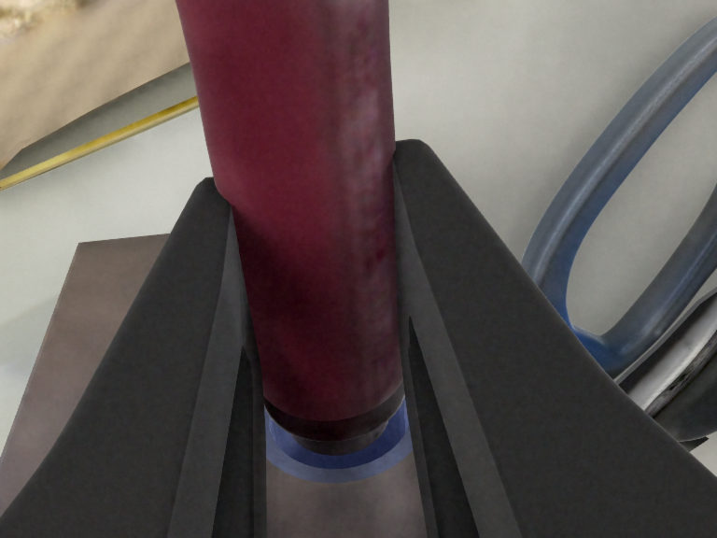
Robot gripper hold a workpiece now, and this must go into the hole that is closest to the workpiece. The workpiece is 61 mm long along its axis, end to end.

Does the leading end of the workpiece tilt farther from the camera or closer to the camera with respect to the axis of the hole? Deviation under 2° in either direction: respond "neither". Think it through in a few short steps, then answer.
If it were straight, the workpiece would be seen about 44° from end-on
It's seen about 41° from end-on
Its rear end leans 44 - 41 = 3° closer to the camera, so its leading end points farther from the camera
Answer: Farther

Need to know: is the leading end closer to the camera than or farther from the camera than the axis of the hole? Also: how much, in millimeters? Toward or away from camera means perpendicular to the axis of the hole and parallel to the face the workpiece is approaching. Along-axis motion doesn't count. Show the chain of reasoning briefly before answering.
Leading end at (338, 415), hole at (339, 412)
Gap along the axis ≈ 5.3 mm
Pushed straight in, it lands at (342, 446)
Its miss has a component of 33.7 px closer to the camera
Scale that way ≈ 6.2 px/mm
Offset = 33.7 / 6.2 = 5.4 mm
Answer: 5.4 mm closer

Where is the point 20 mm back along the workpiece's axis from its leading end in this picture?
(321, 281)

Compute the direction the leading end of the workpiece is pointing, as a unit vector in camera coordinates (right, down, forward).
[0.07, 0.77, 0.63]

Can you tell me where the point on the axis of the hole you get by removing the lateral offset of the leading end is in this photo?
(336, 381)
